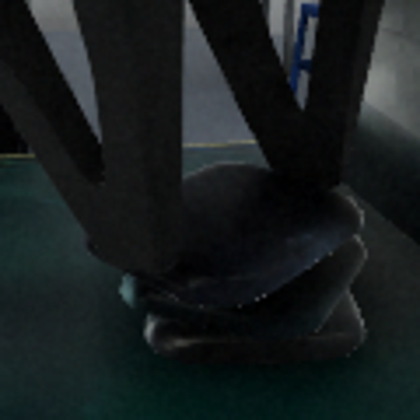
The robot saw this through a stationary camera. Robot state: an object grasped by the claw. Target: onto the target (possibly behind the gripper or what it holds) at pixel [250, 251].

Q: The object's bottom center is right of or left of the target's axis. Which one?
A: left

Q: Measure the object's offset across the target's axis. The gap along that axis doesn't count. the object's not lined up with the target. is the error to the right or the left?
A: to the left

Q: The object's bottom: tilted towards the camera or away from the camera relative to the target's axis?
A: away

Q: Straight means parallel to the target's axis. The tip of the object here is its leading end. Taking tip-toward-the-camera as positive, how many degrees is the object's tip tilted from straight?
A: -4 degrees

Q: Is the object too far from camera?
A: No

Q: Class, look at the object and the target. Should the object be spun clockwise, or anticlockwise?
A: anticlockwise

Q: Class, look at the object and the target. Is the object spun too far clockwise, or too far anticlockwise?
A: clockwise
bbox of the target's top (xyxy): [110, 201, 368, 321]
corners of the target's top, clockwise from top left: [110, 277], [215, 201], [368, 227], [300, 321]
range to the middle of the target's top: 14.0 cm
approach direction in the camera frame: [-0.04, 0.95, 0.31]
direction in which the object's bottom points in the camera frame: [-0.04, 0.92, 0.38]
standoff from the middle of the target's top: 6.3 mm
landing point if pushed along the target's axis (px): [227, 260]
